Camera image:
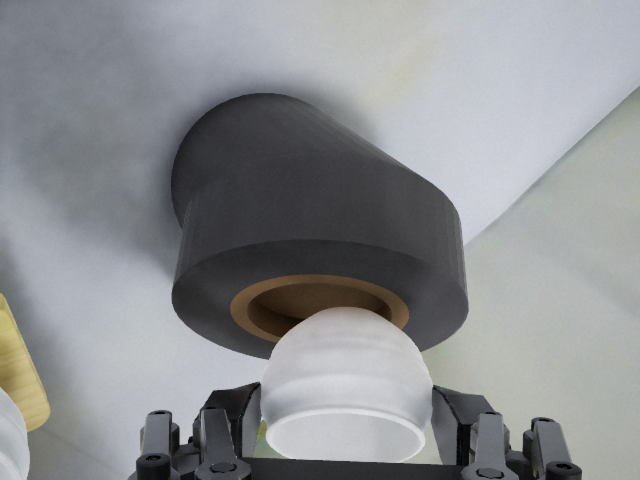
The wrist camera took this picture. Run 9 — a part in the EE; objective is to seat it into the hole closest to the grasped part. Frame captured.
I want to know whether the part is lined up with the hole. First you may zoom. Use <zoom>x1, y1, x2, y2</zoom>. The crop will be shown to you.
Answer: <zoom>210, 140, 550, 480</zoom>
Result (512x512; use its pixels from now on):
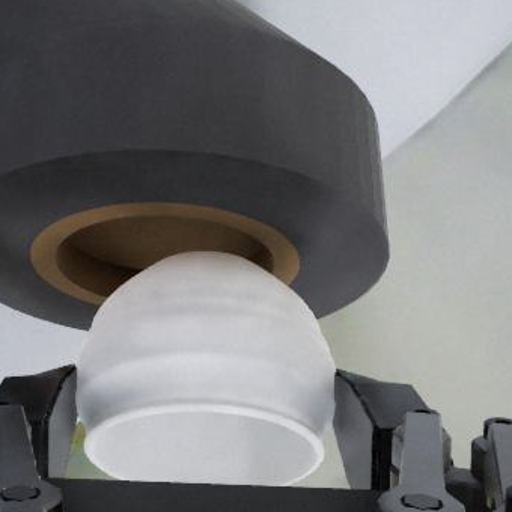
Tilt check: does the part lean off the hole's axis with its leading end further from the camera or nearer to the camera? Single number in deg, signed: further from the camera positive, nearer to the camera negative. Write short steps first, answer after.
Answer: If it were straight, the part would be seen about 67° from end-on
It's seen about 60° from end-on
Its rear end leans 67 - 60 = 7° nearer to the camera, so its leading end points further from the camera
Final answer: 7
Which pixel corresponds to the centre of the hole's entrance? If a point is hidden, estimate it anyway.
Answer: (164, 265)
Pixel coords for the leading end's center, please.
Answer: (206, 282)
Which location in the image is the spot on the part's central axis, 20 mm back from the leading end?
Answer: (205, 354)
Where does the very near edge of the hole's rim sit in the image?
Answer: (163, 215)
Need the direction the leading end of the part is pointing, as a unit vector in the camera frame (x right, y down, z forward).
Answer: [0.04, -0.79, 0.62]
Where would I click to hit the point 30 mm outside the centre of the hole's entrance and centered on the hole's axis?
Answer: (160, 380)
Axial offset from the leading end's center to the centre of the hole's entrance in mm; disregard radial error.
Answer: 4.6 mm
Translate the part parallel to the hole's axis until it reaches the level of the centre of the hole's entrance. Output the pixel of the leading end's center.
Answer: (206, 265)
